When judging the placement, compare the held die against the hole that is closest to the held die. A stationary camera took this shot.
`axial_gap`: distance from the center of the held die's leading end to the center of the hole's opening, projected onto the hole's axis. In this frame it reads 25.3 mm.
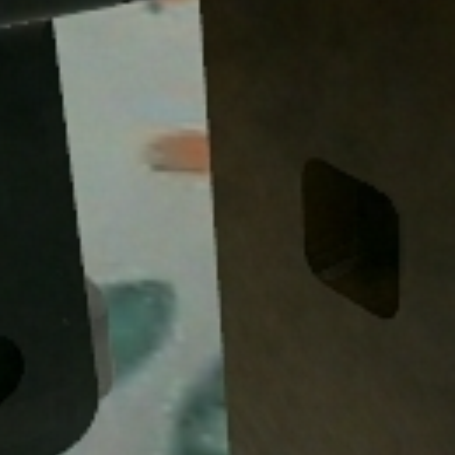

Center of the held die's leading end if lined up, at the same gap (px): (131, 337)
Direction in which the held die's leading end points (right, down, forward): [0.80, -0.30, 0.51]

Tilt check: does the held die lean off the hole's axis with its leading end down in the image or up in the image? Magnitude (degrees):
Down, 5.8°
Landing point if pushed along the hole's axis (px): (310, 222)
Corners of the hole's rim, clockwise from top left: (301, 148), (401, 202), (398, 330), (304, 272)
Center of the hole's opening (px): (349, 239)

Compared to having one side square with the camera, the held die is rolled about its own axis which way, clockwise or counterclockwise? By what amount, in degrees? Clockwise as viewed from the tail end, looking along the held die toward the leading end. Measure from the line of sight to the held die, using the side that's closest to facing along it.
Clockwise, 34.0°
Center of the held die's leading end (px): (93, 315)

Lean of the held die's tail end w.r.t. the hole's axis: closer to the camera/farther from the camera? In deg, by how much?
Farther, 7.6°

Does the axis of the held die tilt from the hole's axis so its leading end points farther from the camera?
No

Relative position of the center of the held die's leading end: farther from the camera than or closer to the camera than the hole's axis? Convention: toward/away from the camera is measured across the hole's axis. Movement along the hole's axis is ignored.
Farther

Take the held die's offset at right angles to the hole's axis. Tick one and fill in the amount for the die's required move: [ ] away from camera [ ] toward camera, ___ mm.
Toward camera, 5.2 mm
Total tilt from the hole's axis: 9.6°
